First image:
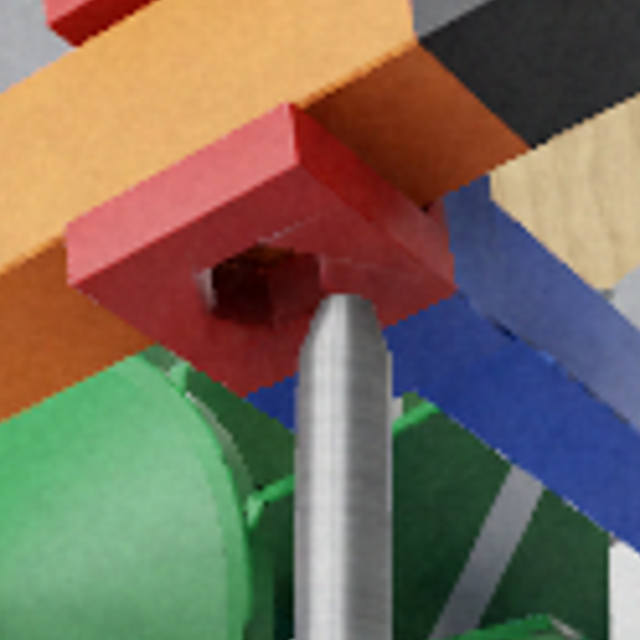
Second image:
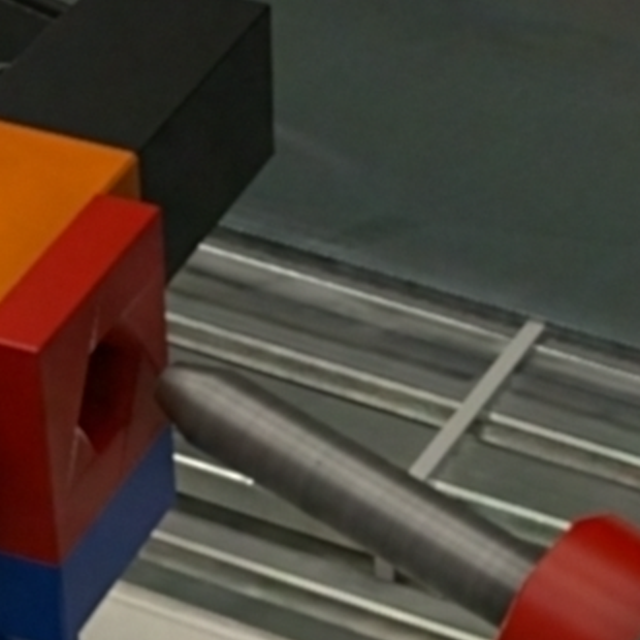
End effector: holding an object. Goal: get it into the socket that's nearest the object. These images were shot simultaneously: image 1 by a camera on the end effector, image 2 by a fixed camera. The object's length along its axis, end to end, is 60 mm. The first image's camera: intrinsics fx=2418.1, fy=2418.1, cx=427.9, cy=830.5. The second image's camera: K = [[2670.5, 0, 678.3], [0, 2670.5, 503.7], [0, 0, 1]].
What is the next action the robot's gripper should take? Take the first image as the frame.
Swing the object's back end 8.0° to the right and 13.9° toward the viewer, pivoting on its leading end. Shift the object 4.9 mm to the left. Then slide it straight in.
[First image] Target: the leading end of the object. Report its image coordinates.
(345, 300)
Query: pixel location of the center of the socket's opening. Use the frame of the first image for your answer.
(265, 290)
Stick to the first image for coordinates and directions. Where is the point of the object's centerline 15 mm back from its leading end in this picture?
(343, 530)
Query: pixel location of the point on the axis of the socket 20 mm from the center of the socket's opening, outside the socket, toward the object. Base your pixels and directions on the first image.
(301, 564)
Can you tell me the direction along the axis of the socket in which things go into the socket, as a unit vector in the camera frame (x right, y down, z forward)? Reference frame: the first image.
[-0.13, -0.92, 0.37]
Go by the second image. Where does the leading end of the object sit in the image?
(166, 380)
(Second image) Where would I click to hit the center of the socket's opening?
(110, 385)
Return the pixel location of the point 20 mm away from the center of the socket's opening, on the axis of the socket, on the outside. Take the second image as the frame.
(386, 456)
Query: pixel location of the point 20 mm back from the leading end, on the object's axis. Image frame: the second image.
(400, 519)
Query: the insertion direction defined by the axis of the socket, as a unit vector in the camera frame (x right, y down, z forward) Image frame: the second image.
[-0.95, -0.24, 0.18]
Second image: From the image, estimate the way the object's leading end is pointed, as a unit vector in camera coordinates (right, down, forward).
[-0.84, -0.48, 0.27]
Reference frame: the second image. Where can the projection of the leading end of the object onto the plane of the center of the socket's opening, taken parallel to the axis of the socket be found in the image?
(141, 374)
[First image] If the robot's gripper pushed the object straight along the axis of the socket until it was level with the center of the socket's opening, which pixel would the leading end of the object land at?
(341, 275)
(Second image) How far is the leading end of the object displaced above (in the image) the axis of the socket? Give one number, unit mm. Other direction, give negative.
1.3
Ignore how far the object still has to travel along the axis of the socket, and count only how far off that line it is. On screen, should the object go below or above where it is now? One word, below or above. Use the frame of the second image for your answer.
below
